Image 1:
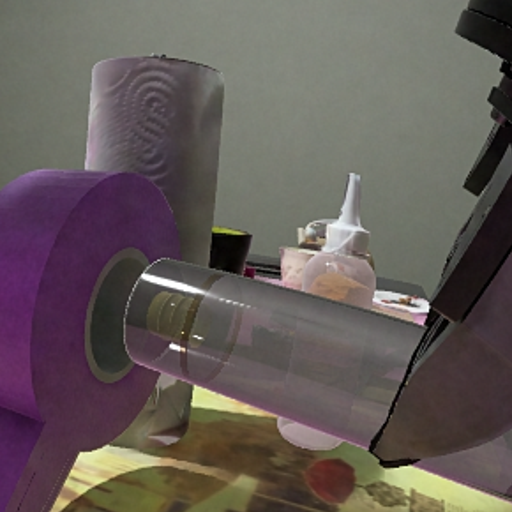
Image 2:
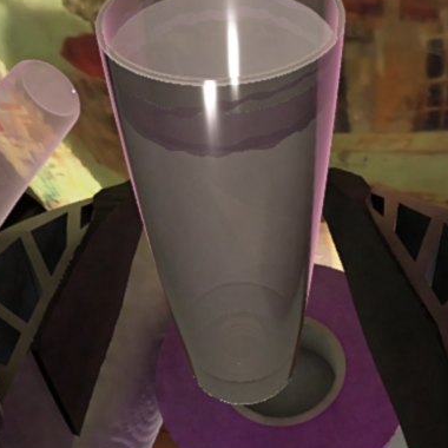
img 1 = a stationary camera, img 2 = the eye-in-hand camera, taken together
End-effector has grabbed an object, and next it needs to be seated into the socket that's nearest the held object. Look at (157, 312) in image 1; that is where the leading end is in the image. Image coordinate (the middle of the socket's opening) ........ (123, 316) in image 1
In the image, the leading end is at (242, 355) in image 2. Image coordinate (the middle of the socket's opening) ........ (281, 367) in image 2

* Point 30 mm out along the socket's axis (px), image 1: (199, 333)
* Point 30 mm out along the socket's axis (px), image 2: (272, 340)
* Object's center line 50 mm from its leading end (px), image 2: (238, 298)
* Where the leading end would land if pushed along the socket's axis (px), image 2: (245, 360)
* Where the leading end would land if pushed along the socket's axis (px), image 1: (142, 309)

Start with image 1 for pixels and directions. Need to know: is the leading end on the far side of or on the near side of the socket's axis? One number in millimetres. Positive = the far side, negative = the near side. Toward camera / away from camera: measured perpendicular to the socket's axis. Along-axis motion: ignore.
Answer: +14.6

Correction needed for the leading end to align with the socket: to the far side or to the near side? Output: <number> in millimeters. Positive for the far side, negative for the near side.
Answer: -14.6

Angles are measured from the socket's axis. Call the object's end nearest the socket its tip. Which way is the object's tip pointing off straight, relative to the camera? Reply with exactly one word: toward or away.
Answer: away
